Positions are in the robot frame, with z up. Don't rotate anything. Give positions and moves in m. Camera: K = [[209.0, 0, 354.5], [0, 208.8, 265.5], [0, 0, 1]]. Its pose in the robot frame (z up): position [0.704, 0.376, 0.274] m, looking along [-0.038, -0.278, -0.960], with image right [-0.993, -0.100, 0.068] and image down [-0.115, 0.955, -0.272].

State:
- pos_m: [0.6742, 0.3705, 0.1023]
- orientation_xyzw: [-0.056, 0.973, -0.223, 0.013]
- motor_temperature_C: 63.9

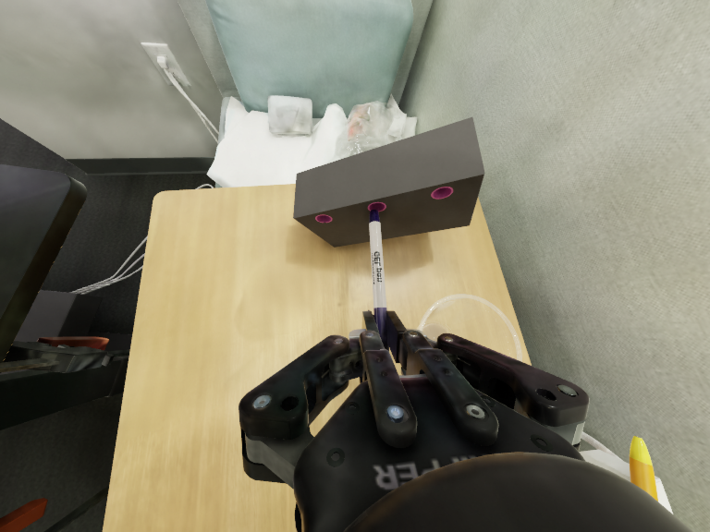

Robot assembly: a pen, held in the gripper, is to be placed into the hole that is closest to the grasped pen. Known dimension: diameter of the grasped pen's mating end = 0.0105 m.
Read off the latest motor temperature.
63.9 C
